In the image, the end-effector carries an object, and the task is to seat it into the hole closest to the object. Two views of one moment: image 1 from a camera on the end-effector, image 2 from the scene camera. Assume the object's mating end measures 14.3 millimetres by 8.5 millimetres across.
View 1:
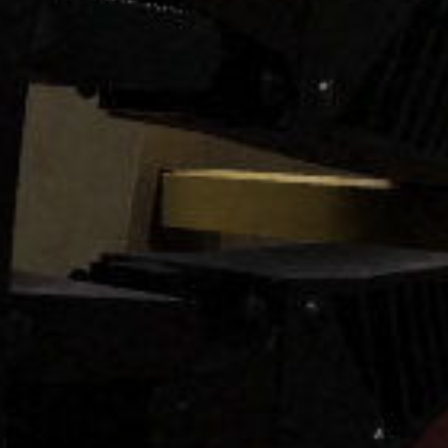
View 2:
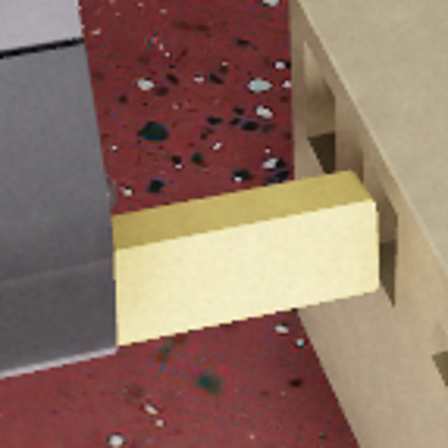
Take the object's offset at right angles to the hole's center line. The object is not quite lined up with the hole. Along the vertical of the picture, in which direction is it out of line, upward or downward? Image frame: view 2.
Upward
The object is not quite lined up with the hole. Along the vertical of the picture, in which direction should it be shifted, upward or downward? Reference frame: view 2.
Downward
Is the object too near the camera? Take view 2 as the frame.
Yes
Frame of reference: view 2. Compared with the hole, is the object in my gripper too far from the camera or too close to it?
It's too close to the camera.
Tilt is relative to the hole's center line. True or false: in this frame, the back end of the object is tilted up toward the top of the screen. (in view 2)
True
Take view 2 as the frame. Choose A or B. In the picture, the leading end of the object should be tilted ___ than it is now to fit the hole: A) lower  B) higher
B
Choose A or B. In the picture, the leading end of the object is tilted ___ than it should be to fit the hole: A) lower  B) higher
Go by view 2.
A
